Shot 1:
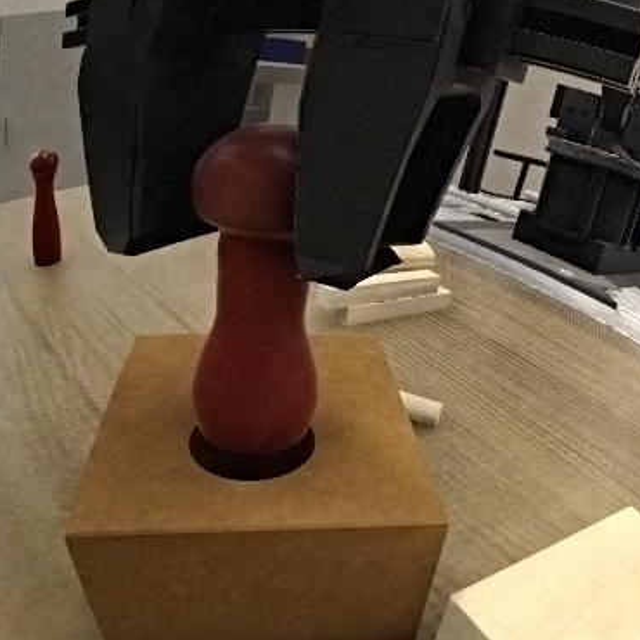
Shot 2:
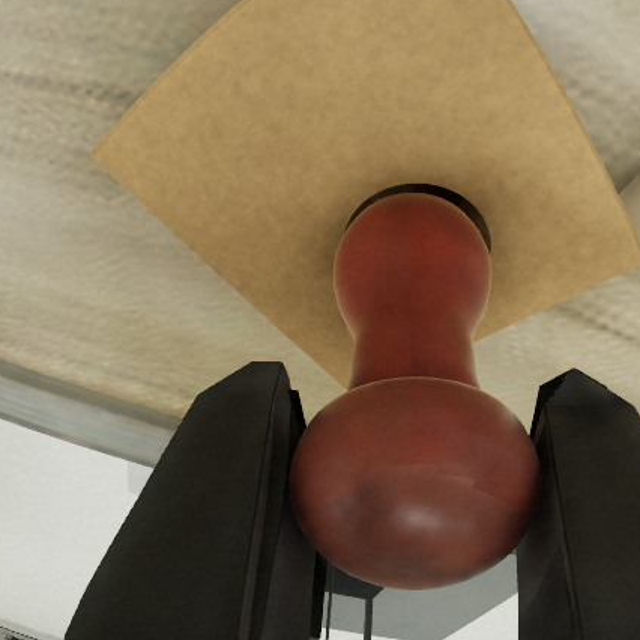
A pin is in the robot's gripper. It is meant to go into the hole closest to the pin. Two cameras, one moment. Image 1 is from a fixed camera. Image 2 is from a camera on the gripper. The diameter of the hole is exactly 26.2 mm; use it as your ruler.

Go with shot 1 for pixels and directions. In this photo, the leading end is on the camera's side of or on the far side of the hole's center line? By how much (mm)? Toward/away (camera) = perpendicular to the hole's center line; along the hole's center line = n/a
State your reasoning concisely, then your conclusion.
Shot 1: leading end at (253, 421), hole at (252, 439)
Shot 2: leading end at (412, 250), hole at (416, 249)
Let g be the gap along the axis, d the offset away from shot 1's camera, and s the offset to the right in shot 1
s ≈ 0.3 mm
In shot 1 it looks 3.6 mm out along the axis: 0.81 g + 0.58 d = 3.6
In shot 2 it looks 0.3 mm out along the axis: 0.55 g - 0.69 d - 0.48 s = 0.3
Solving: g = 3.1 mm, d = 1.8 mm
=> 1.8 mm to the far side
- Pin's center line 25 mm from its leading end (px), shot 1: (261, 306)
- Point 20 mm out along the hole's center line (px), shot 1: (253, 350)
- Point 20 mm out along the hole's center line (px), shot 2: (416, 322)
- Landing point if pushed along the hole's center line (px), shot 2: (412, 241)
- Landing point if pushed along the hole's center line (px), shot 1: (253, 434)

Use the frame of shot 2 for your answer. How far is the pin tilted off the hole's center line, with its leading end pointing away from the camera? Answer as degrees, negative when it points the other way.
1

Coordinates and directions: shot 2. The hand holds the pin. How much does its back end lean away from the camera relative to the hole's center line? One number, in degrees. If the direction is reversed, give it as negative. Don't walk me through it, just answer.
-1
